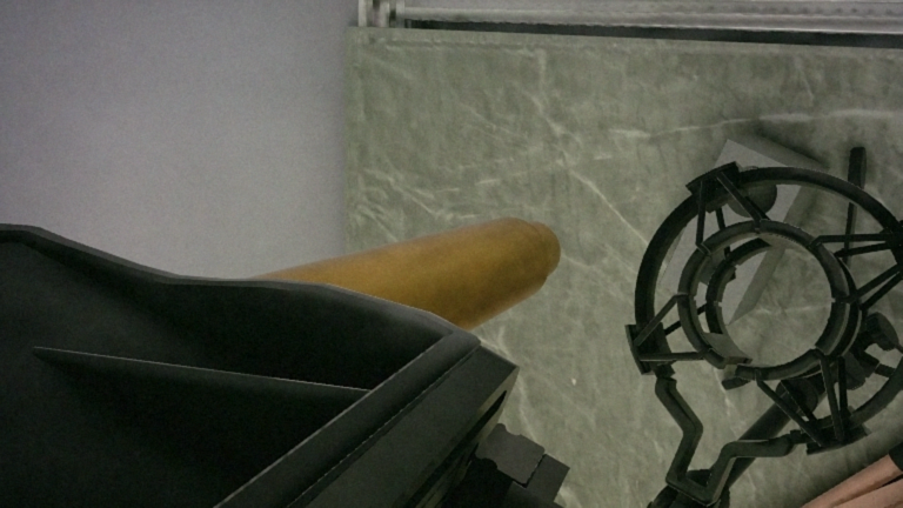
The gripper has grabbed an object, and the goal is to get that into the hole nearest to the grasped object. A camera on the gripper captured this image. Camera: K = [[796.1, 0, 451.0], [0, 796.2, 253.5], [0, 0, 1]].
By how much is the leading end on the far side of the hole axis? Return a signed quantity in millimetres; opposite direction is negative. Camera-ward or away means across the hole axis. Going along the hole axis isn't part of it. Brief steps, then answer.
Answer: Leading end at (532, 250), hole at (750, 191)
Gap along the axis ≈ 242.6 mm
Pushed straight in, it lands at (747, 184)
Its miss has a component of 0.7 px farther from the camera
Scale that way ≈ 1.64 px/mm
Offset = 0.7 / 1.64 = 0.4 mm
=> 0.4

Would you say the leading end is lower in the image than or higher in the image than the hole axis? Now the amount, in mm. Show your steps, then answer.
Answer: Leading end at (532, 250), hole at (750, 191)
Gap along the axis ≈ 242.6 mm
Pushed straight in, it lands at (747, 184)
Its miss has a component of 8.0 px up in the image
Scale that way ≈ 1.62 px/mm
Offset = 8.0 / 1.62 = 4.9 mm
=> higher, 4.9 mm

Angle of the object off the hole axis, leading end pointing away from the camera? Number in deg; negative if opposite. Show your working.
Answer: If it were straight, the object would be seen about 35° from end-on
It's seen about 25° from end-on
Its rear end leans 35 - 25 = 10° closer to the camera, so its leading end points farther from the camera
=> 10

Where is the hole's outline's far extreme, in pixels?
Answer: (725, 199)

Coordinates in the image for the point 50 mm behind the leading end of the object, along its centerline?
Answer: (473, 273)

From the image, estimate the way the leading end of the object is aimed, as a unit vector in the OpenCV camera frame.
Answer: [0.48, -0.15, 0.86]

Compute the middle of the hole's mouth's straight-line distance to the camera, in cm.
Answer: 52.6 cm

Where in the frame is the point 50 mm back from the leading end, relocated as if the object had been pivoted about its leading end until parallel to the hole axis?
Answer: (451, 275)

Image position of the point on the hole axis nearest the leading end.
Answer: (537, 262)
